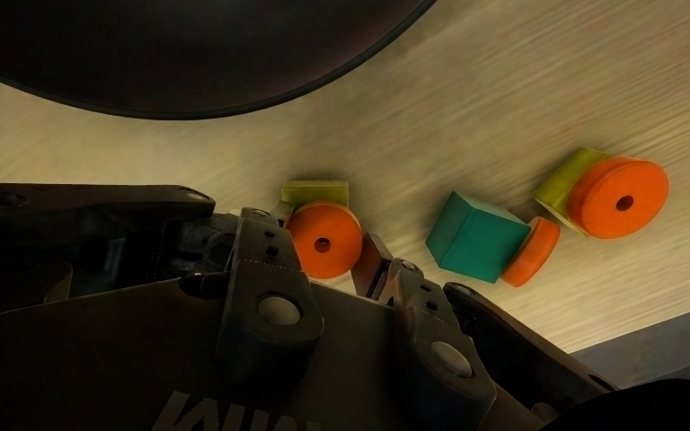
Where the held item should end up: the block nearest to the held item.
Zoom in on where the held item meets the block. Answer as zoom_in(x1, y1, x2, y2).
zoom_in(270, 160, 400, 290)
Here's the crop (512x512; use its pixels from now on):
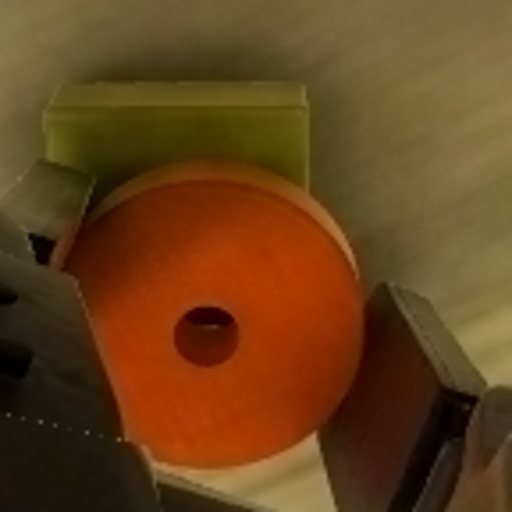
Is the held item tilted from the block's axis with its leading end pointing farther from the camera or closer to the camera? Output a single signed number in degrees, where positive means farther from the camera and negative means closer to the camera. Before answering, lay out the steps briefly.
Leading end at (210, 299)
10 mm back along its center line: (207, 333)
If it were straight, that would be at (207, 340)
The difference has a component of 6.3 px closer to the camera
At about 7.51 px/mm, that's 6.3 / 7.51 = 0.8 mm
Its tail end leans asin(0.8 / 10) = 5° that way, so its leading end points farther from the camera
=> 5
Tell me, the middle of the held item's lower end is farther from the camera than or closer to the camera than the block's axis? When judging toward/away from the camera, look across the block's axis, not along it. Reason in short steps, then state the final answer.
Leading end at (210, 299), block at (180, 224)
Gap along the axis ≈ 3.8 mm
Pushed straight on, it lands at (211, 285)
Its miss has a component of 57.7 px farther from the camera
Scale that way ≈ 7.16 px/mm
Offset = 57.7 / 7.16 = 8.1 mm
=> farther
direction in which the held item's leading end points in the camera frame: [-0.03, -0.33, 0.94]
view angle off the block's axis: 24°
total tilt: 5°
